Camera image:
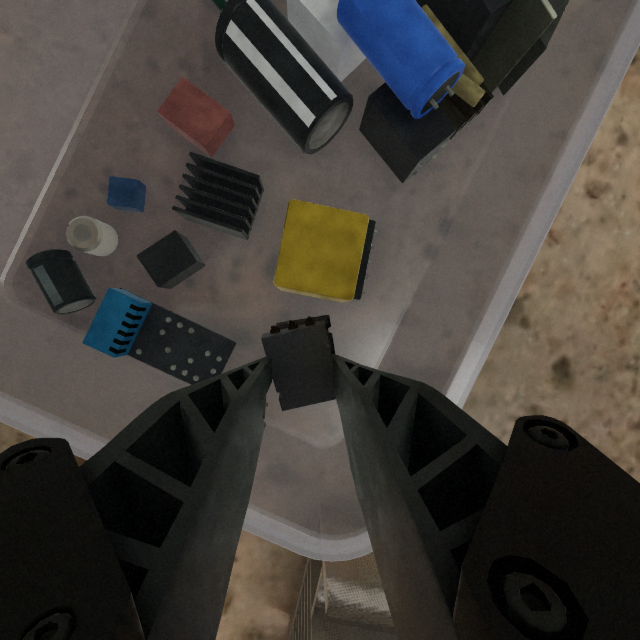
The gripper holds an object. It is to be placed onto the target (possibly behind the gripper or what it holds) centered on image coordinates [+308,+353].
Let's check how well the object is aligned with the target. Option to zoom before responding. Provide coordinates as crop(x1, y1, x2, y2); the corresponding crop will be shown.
crop(240, 280, 390, 430)
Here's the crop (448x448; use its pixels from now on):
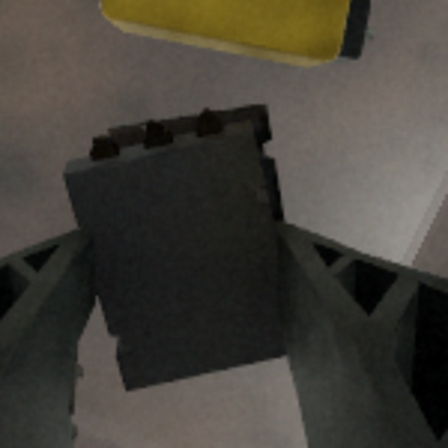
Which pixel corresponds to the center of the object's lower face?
(187, 248)
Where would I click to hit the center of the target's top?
(203, 219)
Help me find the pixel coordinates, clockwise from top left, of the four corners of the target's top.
(105, 126), (268, 101), (300, 310), (138, 337)
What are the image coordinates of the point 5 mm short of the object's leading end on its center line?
(187, 268)
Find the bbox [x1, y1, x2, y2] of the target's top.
[105, 101, 300, 337]
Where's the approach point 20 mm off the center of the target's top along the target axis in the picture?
(204, 245)
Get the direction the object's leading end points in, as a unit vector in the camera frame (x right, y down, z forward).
[-0.05, -0.28, 0.96]
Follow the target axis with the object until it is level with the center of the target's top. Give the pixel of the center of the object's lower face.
(188, 232)
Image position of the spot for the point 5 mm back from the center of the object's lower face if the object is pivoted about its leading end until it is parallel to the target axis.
(186, 256)
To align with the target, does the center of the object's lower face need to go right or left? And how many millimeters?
Right, 2 mm
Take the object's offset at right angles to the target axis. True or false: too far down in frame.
True
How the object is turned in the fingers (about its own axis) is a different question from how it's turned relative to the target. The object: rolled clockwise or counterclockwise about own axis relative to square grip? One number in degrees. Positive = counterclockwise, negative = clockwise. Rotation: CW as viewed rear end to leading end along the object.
12
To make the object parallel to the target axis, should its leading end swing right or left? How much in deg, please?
Right, 1 deg
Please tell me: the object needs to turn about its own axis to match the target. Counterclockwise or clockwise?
Clockwise
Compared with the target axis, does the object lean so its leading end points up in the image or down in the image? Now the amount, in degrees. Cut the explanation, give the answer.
Up, 15 deg
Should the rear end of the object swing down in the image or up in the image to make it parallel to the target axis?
Up
